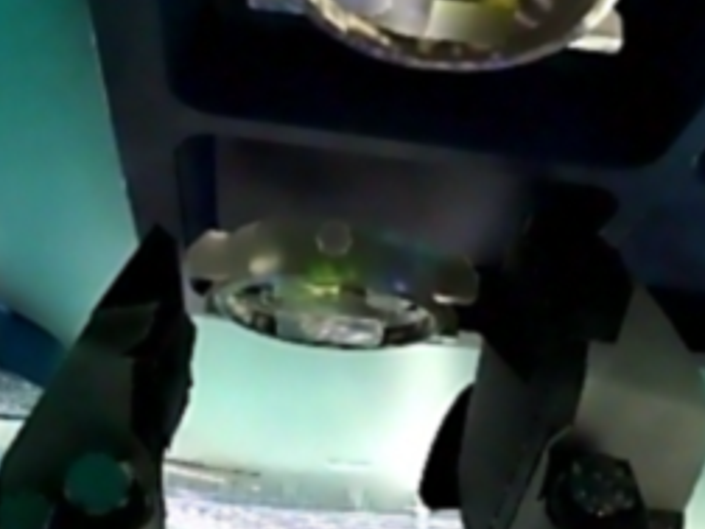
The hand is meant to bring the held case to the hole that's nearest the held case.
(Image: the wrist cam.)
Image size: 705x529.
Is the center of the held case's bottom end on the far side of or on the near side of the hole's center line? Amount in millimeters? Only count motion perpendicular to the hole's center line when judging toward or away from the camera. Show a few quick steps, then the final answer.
Leading end at (335, 258), hole at (375, 255)
Gap along the axis ≈ 2.4 mm
Pushed straight in, it lands at (336, 244)
Its miss has a component of 6.7 px to the near side
Scale that way ≈ 2.52 px/mm
Offset = 6.7 / 2.52 = 2.7 mm
So: 2.7 mm to the near side

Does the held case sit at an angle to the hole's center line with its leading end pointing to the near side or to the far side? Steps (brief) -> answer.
If it were straight, the held case would be seen about 67° from end-on
It's seen about 69° from end-on
Its tail end leans 69 - 67 = 2° to the far side, so its leading end points to the near side
So: near side
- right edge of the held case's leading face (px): (449, 269)
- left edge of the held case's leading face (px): (222, 247)
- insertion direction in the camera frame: [0.05, -0.87, 0.48]
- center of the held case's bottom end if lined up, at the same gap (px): (374, 268)
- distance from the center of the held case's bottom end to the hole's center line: 6.8 mm
